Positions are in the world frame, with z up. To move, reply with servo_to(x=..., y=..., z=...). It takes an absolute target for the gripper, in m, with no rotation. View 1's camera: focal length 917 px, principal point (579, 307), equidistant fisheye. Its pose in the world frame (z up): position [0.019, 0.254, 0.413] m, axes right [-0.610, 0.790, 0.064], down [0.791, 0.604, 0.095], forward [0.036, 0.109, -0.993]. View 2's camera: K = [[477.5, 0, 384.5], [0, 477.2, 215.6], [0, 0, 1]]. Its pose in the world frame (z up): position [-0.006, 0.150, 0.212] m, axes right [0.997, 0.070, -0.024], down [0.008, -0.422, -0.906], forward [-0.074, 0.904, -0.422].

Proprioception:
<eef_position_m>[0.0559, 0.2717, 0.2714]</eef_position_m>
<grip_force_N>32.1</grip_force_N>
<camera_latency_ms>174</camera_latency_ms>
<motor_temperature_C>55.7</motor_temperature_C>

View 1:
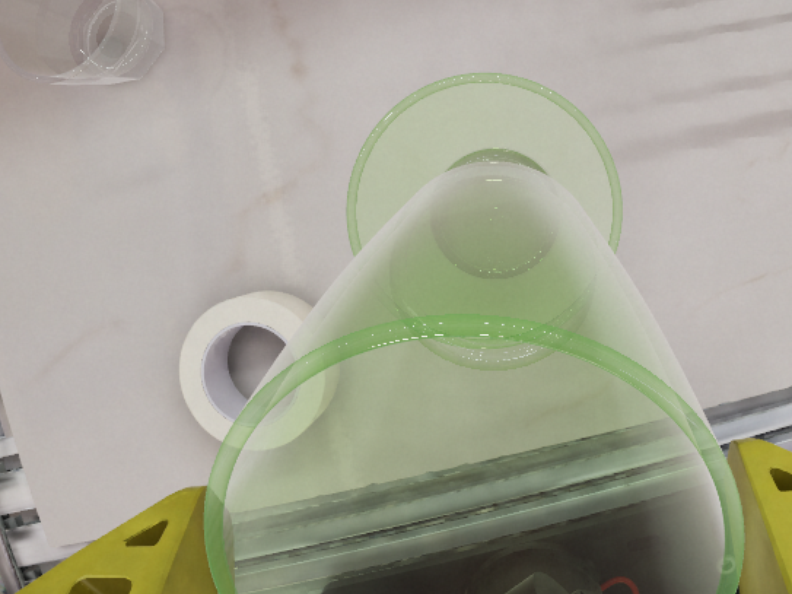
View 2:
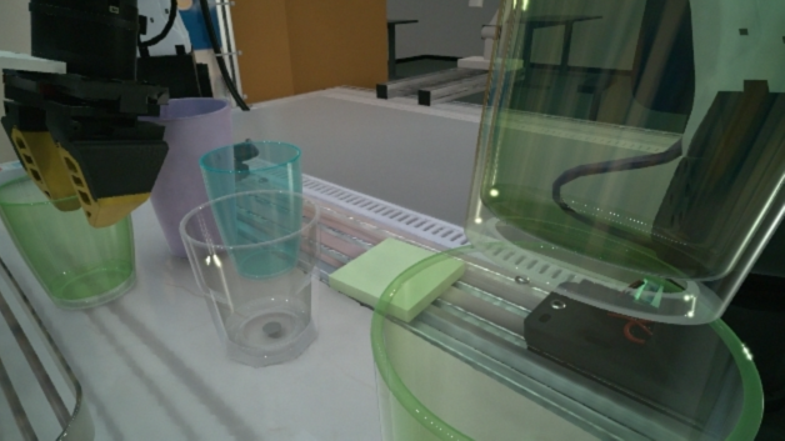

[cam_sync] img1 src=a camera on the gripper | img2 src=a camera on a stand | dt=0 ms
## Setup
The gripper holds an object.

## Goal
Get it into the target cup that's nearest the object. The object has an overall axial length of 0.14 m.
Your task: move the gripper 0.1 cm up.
servo_to(x=0.0559, y=0.2717, z=0.2724)
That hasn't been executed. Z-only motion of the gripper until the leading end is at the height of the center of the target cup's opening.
servo_to(x=0.0559, y=0.2717, z=0.2621)
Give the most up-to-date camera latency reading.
174 ms
